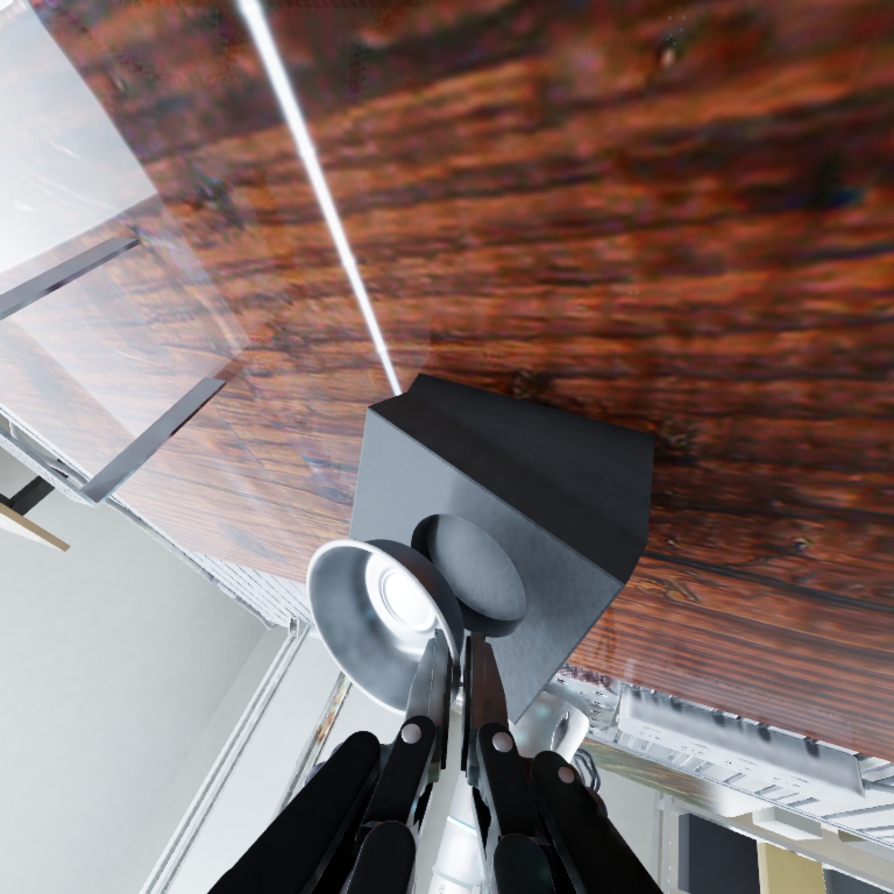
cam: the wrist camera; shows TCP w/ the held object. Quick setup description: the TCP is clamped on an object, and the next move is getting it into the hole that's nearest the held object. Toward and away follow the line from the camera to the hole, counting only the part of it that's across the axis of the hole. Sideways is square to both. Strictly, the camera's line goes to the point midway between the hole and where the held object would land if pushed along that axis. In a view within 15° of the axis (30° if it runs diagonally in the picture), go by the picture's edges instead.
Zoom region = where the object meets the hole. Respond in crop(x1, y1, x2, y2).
crop(290, 450, 560, 720)
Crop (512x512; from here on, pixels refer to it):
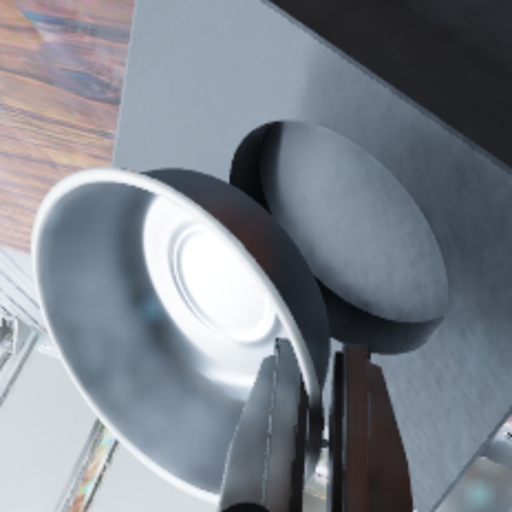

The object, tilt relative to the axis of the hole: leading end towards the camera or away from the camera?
away

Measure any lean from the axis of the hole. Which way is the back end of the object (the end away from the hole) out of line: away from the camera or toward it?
Toward it

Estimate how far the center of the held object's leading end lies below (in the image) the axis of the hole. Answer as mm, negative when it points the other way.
-9

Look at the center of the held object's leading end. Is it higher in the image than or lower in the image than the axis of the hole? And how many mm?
9 mm higher

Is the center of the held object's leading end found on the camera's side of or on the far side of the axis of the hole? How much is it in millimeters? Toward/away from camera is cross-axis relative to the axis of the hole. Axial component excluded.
8 mm to the camera's side
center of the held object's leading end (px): (224, 282)
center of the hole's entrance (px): (328, 239)
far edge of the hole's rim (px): (273, 288)
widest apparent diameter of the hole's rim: 274 px
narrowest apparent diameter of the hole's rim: 164 px
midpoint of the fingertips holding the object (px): (320, 381)
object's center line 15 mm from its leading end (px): (180, 323)
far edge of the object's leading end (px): (174, 332)
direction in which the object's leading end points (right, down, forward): [0.54, -0.28, 0.79]
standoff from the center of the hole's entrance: 35 mm
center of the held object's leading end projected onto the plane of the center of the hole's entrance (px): (318, 198)
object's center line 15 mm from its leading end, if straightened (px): (176, 325)
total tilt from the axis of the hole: 7°
